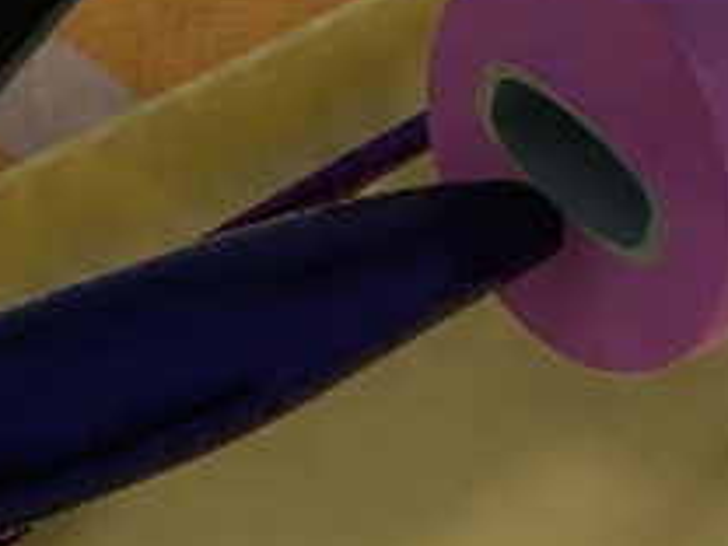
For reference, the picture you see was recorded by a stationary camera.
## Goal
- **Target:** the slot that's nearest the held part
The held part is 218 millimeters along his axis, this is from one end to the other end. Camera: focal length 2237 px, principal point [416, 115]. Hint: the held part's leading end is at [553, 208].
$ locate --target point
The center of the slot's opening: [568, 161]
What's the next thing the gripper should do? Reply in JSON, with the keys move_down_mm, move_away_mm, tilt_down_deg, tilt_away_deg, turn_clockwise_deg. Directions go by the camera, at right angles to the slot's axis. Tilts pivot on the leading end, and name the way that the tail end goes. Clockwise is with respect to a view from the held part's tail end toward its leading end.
{"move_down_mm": -3.1, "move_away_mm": -3.6, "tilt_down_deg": 0, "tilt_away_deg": -3, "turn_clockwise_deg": 0}
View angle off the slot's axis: 51°
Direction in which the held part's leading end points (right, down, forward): [0.80, -0.27, 0.54]
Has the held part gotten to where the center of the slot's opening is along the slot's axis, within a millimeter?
Yes
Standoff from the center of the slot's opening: 0.3 mm
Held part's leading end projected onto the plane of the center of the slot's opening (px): [556, 207]
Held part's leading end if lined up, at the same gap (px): [565, 162]
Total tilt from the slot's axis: 3°
